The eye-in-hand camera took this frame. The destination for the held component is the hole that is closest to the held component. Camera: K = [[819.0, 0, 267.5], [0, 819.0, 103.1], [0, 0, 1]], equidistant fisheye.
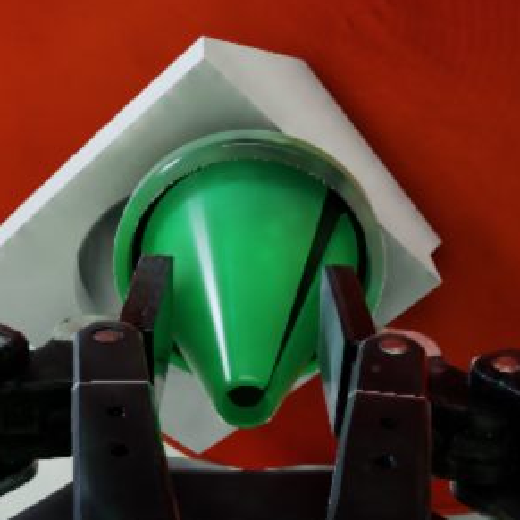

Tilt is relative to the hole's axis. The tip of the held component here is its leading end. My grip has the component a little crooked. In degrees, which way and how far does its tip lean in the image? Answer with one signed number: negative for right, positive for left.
-5°

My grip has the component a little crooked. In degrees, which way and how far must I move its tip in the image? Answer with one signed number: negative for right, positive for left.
5°

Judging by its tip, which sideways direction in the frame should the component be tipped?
Left

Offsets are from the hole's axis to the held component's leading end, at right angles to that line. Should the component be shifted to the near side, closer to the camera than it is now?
No

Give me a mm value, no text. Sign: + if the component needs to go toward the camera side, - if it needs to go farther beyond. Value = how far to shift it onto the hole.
-15

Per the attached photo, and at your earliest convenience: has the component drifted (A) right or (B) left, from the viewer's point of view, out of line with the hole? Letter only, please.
A

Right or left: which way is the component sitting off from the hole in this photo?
right

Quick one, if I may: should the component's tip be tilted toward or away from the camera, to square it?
Toward
